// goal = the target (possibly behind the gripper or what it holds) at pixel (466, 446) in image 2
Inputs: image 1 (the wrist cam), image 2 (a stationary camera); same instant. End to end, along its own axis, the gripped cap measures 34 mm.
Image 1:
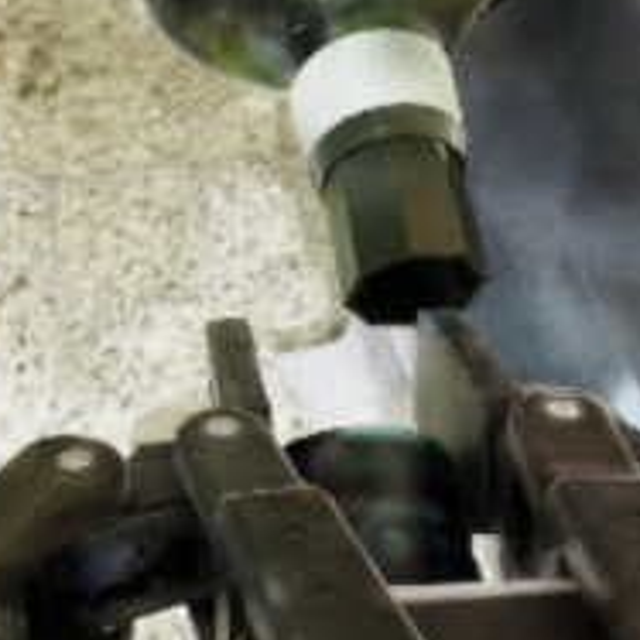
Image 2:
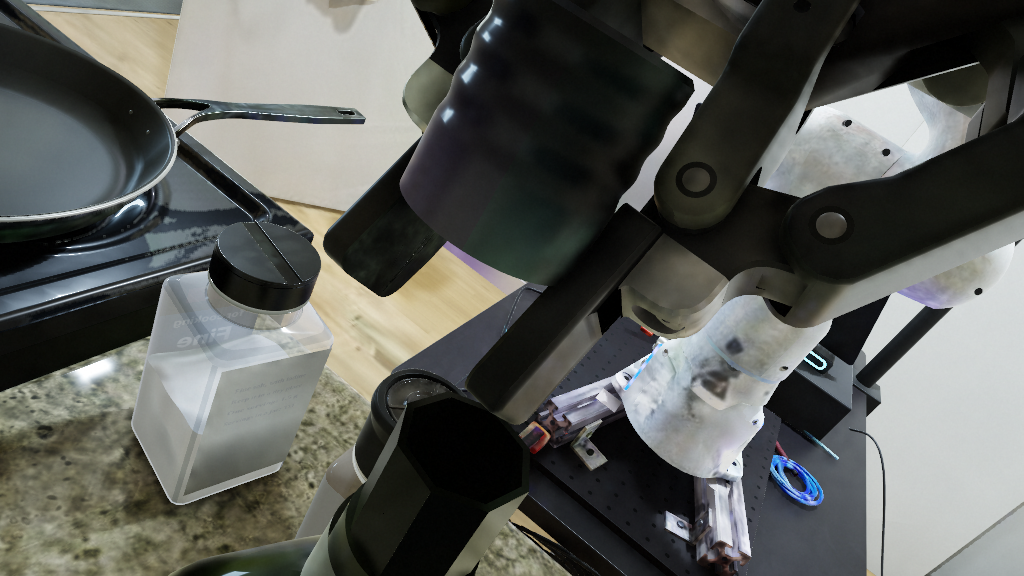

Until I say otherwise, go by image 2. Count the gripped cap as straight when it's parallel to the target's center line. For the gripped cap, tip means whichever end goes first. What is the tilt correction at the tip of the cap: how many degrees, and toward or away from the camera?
8° away from the camera
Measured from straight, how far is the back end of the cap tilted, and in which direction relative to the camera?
8°, away from the camera
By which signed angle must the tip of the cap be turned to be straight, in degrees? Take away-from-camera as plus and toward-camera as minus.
+8°
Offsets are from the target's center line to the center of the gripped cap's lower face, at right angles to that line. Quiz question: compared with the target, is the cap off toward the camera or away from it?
Away from it
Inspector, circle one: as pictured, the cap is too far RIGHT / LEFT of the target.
Left
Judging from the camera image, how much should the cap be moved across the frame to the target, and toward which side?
14.7 mm toward the right
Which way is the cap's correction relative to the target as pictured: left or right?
Right
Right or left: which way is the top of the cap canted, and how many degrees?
Right, 2 degrees
